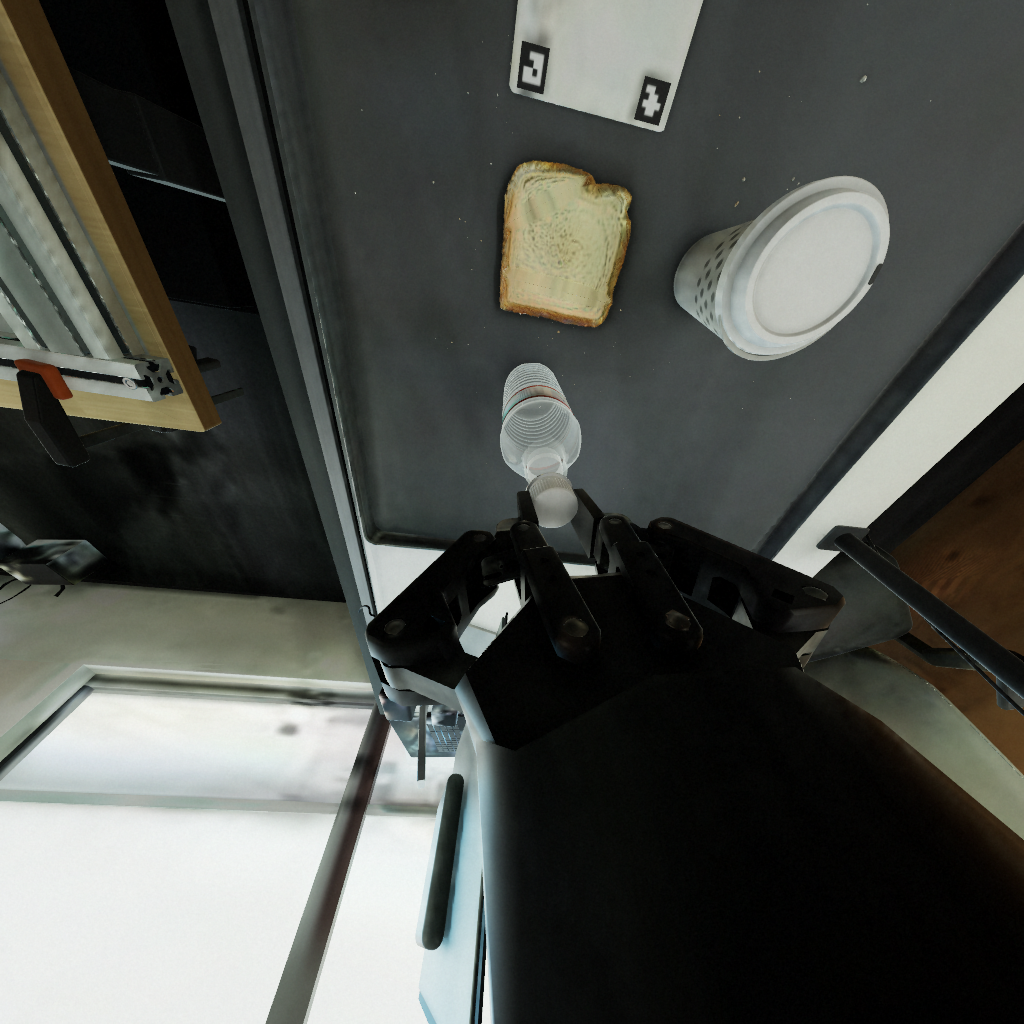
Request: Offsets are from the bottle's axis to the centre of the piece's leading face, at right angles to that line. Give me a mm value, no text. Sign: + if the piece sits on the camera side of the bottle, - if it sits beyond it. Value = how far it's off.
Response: -1

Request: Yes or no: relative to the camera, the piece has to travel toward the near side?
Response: Yes

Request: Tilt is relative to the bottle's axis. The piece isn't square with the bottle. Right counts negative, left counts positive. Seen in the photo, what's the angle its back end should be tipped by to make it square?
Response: 6°

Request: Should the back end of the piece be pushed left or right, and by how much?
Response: Left, 6°
